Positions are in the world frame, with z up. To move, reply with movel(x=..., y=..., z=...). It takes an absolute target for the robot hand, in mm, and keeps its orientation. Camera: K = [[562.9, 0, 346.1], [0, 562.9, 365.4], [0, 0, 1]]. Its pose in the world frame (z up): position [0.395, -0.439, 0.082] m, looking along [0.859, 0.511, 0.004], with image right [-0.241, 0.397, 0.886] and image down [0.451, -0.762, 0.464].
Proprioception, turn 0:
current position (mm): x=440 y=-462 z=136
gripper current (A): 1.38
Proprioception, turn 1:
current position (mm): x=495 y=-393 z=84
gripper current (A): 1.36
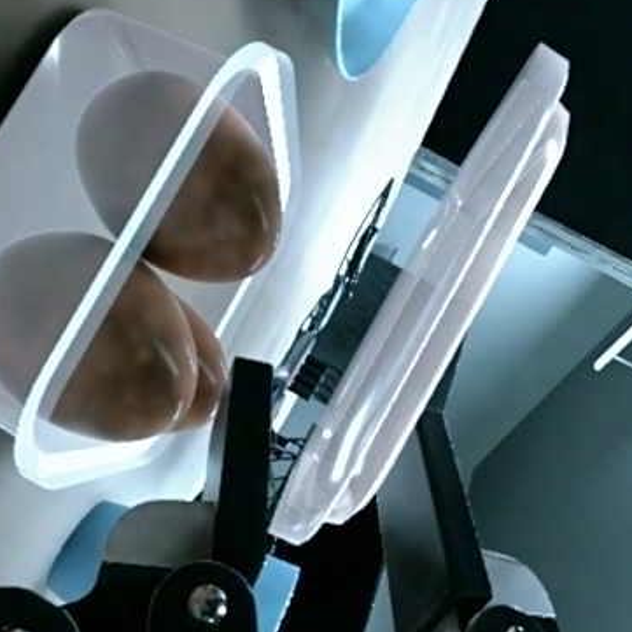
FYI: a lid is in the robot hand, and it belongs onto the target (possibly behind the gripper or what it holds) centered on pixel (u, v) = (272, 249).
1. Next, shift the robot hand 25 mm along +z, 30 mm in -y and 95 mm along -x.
movel(x=400, y=-423, z=109)
